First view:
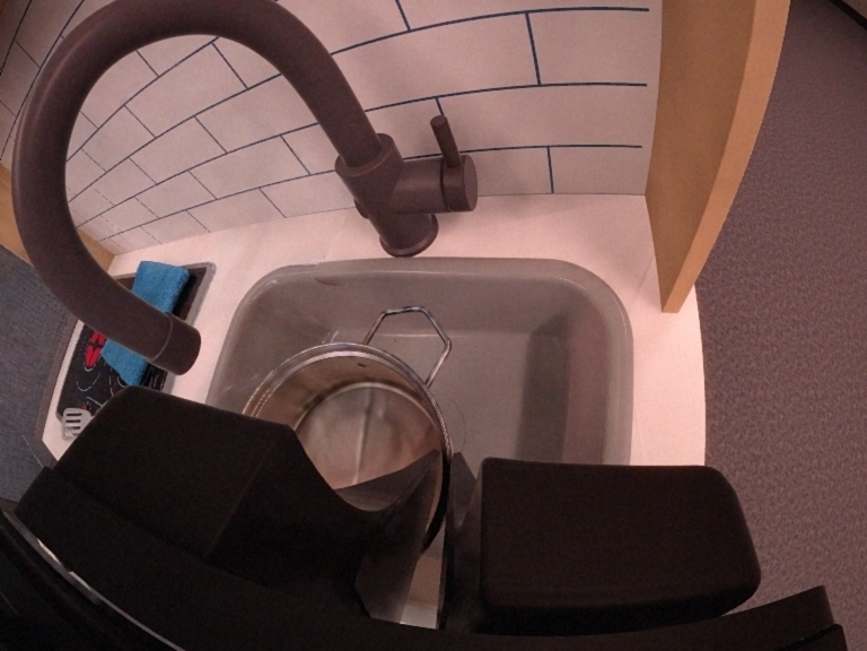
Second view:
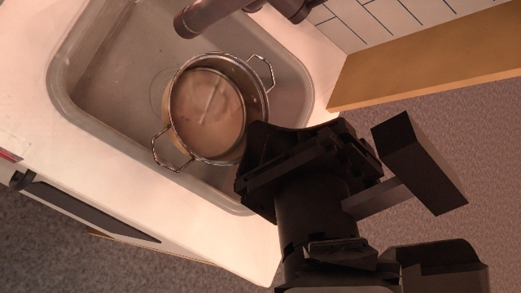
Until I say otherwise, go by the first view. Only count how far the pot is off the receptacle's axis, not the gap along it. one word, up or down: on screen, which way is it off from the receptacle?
down
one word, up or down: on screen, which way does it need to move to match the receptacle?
up
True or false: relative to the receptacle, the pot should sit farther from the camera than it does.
True
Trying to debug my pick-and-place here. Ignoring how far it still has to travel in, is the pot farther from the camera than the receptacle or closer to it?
Closer
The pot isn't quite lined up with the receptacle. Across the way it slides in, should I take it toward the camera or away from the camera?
away
